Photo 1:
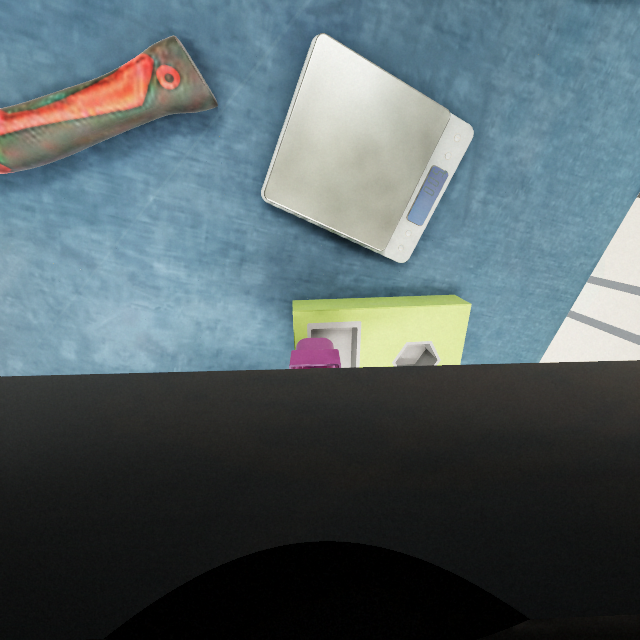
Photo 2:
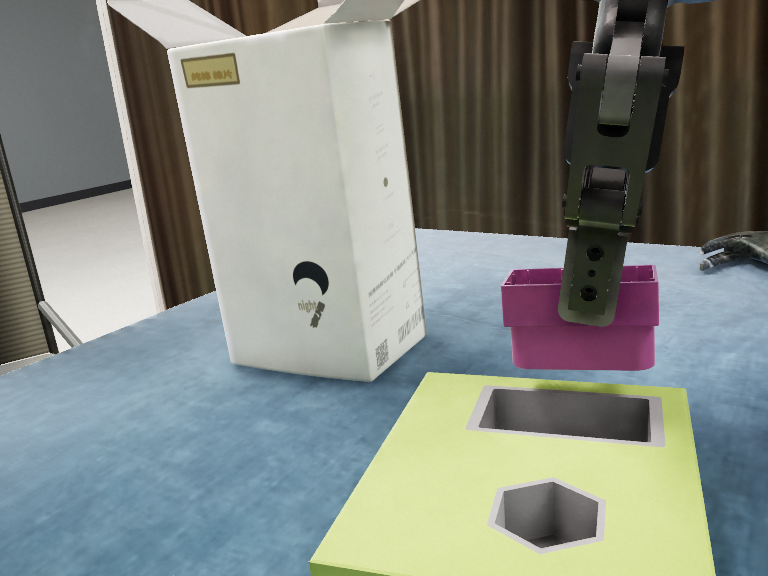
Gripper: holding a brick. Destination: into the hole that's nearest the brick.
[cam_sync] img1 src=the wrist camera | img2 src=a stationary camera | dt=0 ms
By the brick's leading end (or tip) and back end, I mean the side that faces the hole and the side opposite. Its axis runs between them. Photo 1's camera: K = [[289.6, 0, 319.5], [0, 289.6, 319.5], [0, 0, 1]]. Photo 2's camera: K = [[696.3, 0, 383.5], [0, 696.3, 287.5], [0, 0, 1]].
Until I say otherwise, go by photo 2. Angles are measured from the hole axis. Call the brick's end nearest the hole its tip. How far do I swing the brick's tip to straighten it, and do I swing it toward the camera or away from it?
3.9°, away from the camera
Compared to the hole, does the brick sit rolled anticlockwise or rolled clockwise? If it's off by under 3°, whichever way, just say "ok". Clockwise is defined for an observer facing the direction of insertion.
ok
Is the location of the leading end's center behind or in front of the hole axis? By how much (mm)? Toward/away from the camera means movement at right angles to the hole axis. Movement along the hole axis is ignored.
16.3 mm behind
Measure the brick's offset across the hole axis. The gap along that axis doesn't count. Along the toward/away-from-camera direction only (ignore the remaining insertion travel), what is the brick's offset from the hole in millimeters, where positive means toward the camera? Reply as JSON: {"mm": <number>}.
{"mm": -16.3}
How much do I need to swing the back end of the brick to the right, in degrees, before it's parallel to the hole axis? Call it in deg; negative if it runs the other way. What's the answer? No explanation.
2.3
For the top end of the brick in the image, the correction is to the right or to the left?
right
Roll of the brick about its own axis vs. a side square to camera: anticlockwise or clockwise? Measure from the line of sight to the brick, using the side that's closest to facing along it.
Clockwise
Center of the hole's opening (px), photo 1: (334, 365)
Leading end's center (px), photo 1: (315, 372)
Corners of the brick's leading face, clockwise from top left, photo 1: (295, 337), (334, 337), (333, 402), (298, 403)
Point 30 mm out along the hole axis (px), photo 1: (339, 386)
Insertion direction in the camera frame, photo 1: [-0.09, -0.36, 0.93]
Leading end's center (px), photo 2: (582, 359)
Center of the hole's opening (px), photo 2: (565, 413)
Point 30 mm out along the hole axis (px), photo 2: (564, 348)
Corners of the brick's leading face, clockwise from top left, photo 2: (519, 348), (653, 348), (656, 371), (510, 369)
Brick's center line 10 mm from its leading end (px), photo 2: (581, 337)
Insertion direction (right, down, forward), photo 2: [0.08, 0.95, 0.30]
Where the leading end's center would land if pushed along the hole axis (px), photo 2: (582, 396)
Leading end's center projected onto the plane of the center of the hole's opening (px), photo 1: (313, 360)
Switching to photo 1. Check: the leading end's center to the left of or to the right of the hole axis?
Left
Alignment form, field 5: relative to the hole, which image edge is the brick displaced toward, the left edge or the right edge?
Left edge
